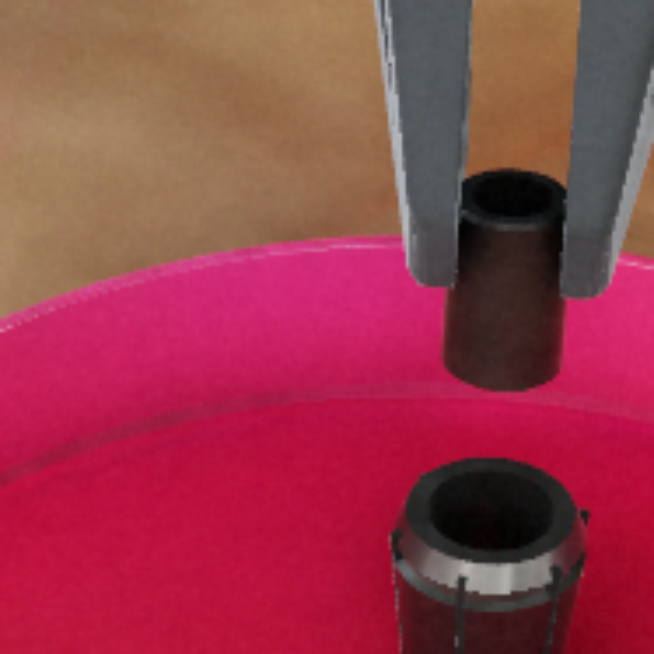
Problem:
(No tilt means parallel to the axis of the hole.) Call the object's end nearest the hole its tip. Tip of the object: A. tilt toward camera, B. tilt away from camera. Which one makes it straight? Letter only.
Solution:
B
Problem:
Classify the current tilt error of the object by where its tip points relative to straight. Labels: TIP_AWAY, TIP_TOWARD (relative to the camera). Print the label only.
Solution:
TIP_TOWARD
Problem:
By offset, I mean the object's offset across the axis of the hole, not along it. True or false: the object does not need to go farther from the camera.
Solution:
True
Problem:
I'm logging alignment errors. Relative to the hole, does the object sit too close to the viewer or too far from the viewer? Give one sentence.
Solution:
It sits too far from the viewer.
